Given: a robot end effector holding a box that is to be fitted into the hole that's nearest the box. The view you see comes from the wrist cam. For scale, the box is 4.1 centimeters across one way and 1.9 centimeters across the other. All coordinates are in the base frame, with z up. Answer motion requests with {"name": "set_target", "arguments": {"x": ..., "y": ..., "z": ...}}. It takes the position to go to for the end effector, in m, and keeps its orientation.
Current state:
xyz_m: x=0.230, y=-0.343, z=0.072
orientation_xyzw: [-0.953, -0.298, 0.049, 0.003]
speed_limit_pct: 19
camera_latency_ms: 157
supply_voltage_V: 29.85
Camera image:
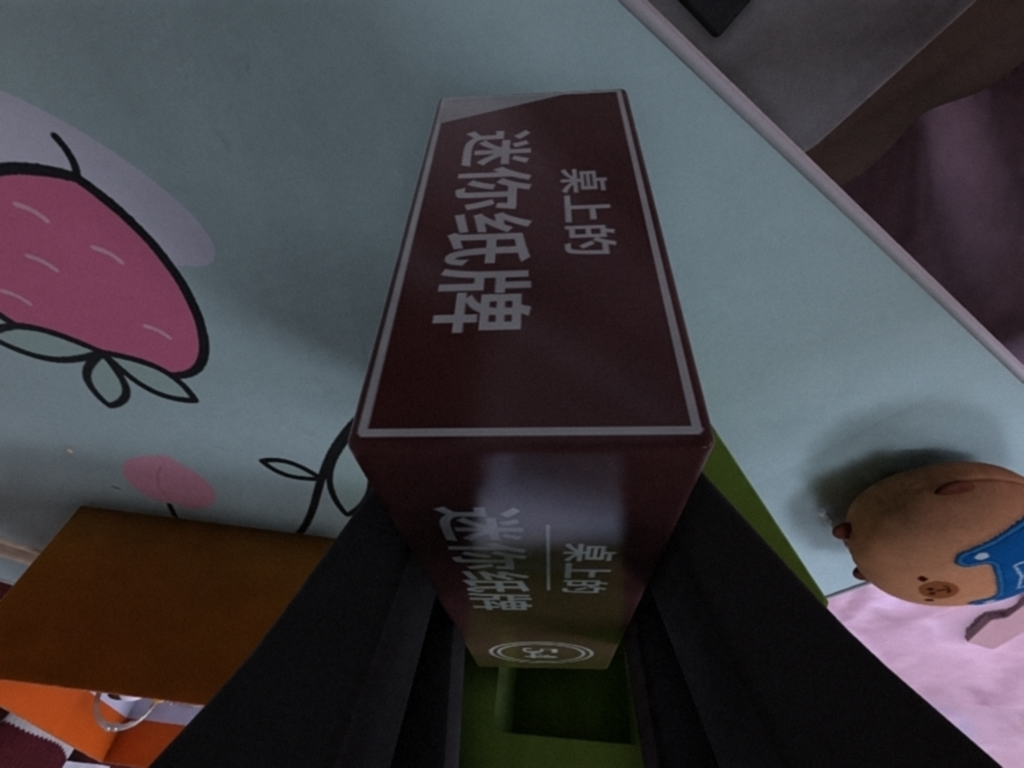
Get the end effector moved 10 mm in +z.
{"name": "set_target", "arguments": {"x": 0.230, "y": -0.343, "z": 0.082}}
